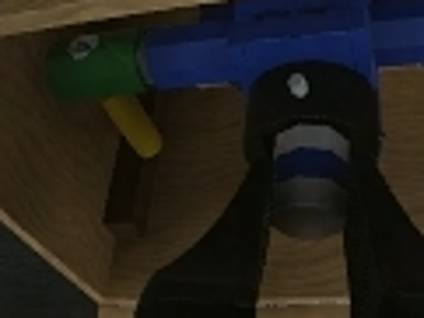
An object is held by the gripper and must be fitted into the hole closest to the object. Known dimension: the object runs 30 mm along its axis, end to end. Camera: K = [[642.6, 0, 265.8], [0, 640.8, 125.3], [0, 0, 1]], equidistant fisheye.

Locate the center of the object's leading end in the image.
(310, 141)

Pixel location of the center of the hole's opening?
(311, 157)

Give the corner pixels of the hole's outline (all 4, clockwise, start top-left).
(258, 134), (348, 127), (359, 178), (278, 183)

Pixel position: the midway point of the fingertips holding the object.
(309, 188)

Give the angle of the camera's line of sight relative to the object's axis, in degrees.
55

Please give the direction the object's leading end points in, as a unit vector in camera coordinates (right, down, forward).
[0.06, -0.81, 0.59]

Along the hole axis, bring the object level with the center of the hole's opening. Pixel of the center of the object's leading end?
(311, 139)

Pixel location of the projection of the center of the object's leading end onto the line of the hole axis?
(311, 159)

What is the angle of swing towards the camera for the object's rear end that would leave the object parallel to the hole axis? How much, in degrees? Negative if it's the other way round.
0

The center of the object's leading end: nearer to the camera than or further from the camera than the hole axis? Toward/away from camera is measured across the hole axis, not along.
Nearer
